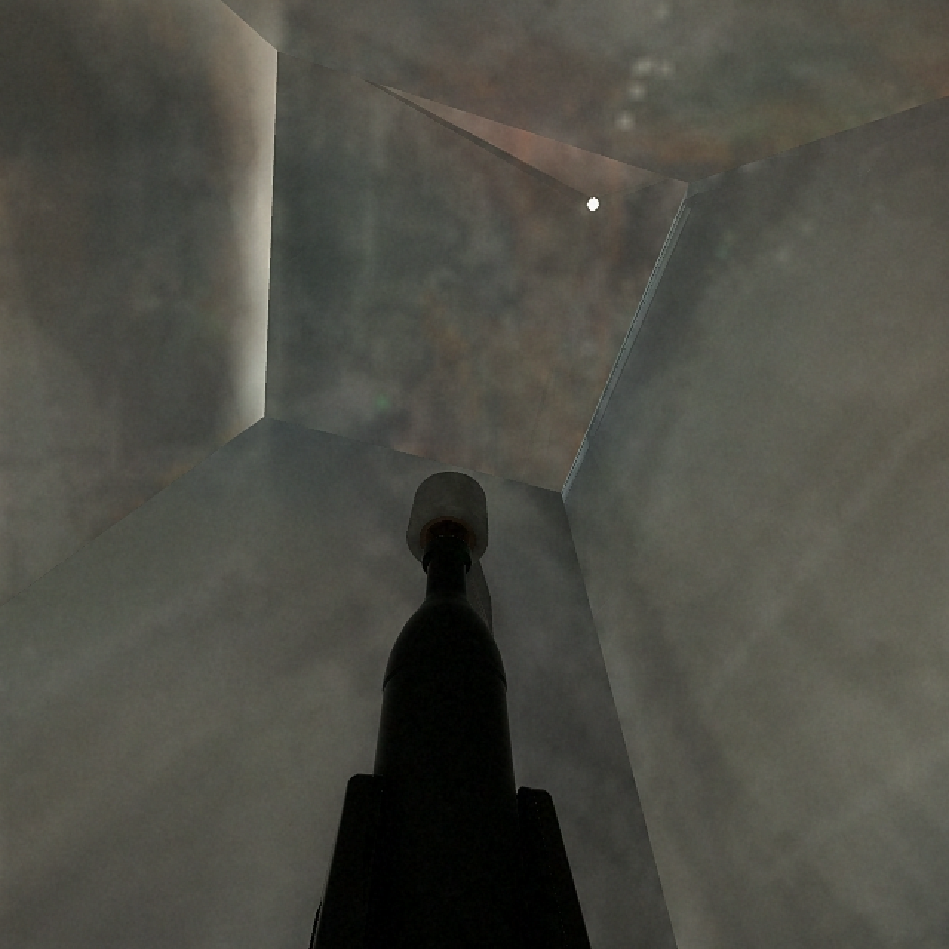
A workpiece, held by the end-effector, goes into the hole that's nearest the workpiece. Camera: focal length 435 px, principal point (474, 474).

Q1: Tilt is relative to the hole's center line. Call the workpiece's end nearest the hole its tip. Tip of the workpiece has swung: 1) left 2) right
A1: 1
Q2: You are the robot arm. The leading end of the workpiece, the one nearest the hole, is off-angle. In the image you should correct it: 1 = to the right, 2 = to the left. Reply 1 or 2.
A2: 1
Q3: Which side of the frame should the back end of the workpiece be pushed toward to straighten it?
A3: Left
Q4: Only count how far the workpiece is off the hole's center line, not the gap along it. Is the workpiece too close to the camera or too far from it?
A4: Too close
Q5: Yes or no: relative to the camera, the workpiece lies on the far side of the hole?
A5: No
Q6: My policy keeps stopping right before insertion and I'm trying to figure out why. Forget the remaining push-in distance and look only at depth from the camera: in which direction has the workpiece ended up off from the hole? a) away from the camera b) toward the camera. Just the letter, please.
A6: b
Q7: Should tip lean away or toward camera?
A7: away
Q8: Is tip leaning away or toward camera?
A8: toward
